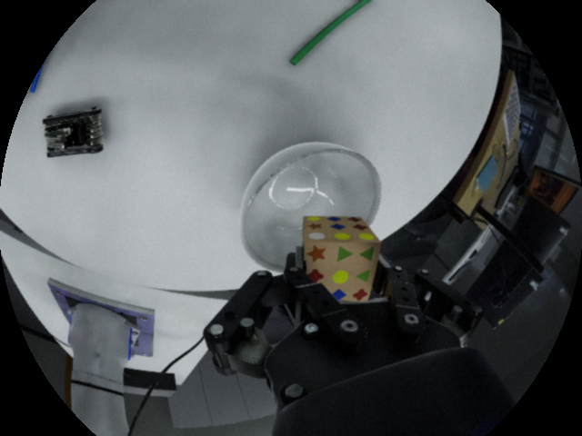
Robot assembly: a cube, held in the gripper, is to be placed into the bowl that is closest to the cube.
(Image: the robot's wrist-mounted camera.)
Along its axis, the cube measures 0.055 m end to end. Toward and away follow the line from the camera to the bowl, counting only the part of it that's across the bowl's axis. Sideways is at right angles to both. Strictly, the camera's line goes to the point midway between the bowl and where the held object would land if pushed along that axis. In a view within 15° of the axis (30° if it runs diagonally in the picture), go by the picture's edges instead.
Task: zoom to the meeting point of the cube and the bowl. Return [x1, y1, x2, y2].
[170, 60, 450, 340]
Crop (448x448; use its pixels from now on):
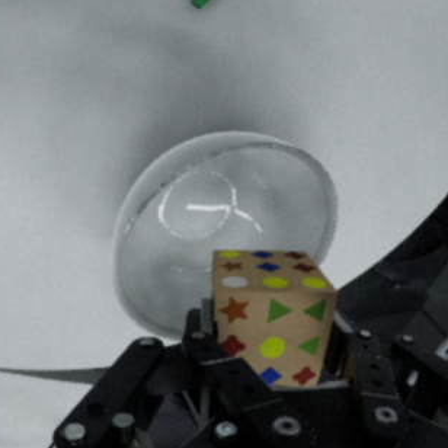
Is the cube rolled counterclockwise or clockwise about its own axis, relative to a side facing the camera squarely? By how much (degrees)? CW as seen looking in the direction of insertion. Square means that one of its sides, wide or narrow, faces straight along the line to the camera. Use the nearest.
Clockwise, 20°
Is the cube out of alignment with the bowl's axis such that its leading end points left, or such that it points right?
Right
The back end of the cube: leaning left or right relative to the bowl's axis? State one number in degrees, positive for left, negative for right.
7
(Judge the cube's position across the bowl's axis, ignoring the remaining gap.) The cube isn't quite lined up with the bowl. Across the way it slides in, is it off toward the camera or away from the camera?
away
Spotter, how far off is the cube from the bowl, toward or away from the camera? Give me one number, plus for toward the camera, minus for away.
-8.7 mm
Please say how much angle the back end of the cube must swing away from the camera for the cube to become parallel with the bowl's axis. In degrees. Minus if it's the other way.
29
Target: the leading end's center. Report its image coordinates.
[255, 292]
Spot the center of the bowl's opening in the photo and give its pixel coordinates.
[238, 262]
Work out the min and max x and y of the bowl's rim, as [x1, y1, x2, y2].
[119, 149, 332, 340]
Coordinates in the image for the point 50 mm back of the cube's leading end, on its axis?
[270, 340]
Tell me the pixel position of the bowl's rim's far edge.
[273, 312]
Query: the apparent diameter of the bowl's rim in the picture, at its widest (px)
236 px
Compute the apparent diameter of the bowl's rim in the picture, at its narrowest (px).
163 px
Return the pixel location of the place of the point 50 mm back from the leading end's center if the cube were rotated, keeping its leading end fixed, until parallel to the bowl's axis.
[300, 357]
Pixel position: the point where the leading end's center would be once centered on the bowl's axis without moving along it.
[253, 283]
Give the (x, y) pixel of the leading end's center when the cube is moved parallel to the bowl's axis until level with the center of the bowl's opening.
[241, 271]
